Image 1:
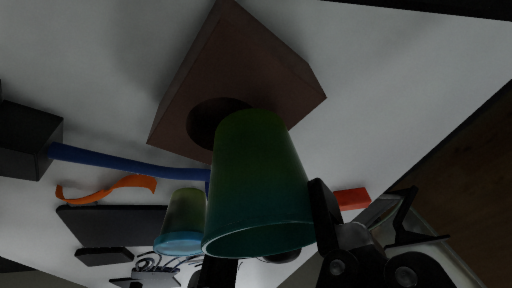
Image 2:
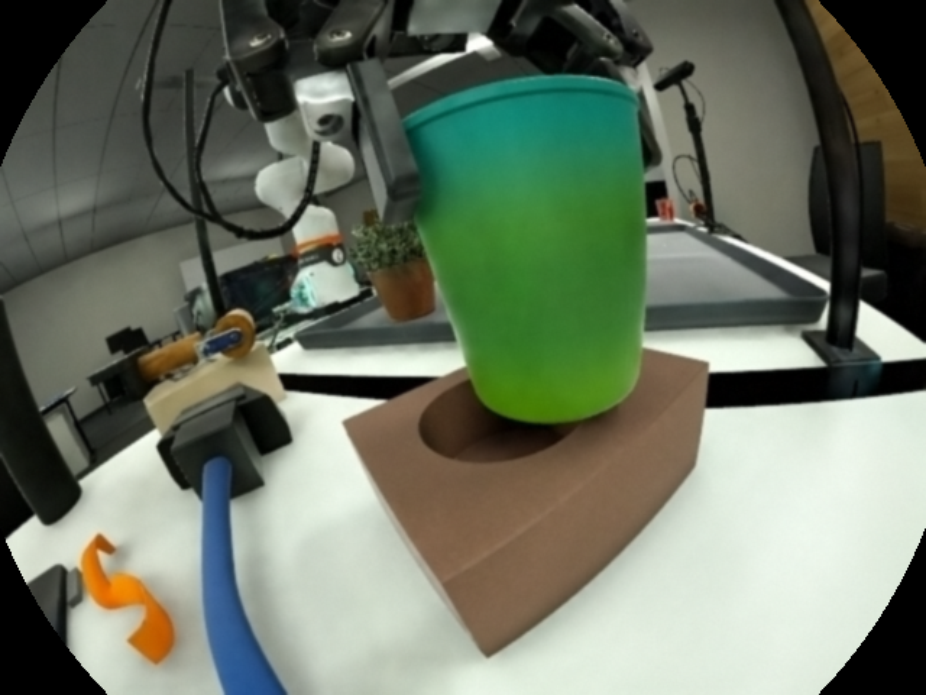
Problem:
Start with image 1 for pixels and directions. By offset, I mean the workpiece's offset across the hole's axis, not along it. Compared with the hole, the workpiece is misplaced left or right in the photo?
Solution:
Right

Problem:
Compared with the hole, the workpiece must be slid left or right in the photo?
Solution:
Left

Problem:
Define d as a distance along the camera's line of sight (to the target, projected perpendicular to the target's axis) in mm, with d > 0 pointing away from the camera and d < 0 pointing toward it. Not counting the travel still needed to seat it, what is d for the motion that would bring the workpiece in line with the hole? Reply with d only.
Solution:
2.7

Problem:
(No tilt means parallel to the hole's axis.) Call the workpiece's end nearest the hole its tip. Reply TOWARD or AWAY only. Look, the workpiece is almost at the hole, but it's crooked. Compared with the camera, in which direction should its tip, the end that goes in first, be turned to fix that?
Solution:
AWAY

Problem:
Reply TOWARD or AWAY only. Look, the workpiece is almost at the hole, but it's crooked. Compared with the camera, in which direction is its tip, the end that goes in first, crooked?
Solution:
TOWARD

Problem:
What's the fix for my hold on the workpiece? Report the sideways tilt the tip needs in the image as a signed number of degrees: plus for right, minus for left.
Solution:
2°

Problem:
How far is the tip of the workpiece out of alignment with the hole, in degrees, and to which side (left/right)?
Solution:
2 degrees, left
